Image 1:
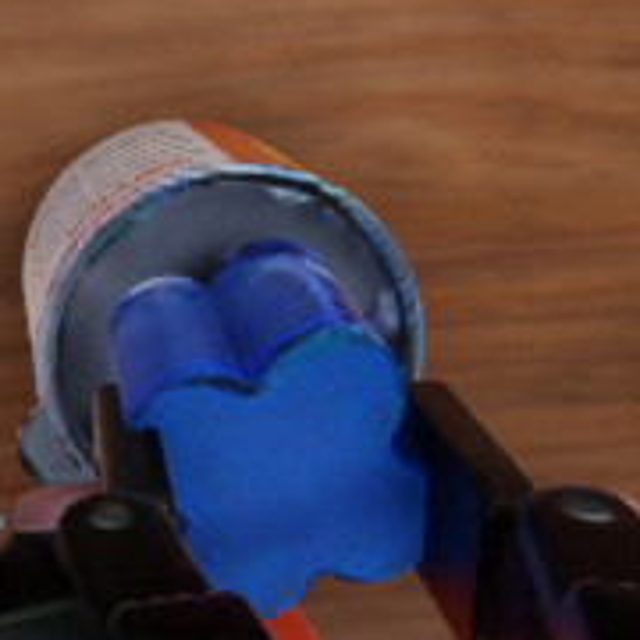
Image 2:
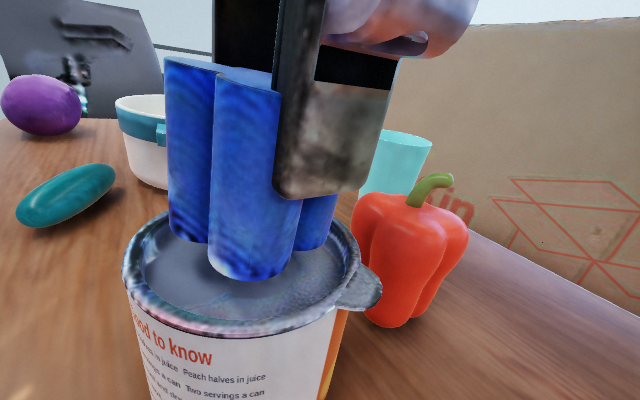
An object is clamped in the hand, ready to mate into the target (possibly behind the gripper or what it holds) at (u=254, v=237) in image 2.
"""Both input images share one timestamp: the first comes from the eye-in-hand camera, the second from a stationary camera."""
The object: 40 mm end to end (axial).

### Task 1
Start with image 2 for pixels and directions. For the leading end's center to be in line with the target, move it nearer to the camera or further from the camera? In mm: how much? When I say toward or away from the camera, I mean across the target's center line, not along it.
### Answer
0.2 mm further

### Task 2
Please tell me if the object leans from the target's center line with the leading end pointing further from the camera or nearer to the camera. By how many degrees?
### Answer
2 degrees further

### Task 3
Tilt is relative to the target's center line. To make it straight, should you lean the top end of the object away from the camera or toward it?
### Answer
away
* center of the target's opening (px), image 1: (231, 355)
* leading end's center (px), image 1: (236, 362)
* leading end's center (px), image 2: (253, 226)
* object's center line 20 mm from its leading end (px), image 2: (262, 162)
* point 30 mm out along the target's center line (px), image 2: (258, 138)
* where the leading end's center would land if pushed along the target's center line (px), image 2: (253, 238)
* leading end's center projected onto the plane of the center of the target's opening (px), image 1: (231, 353)
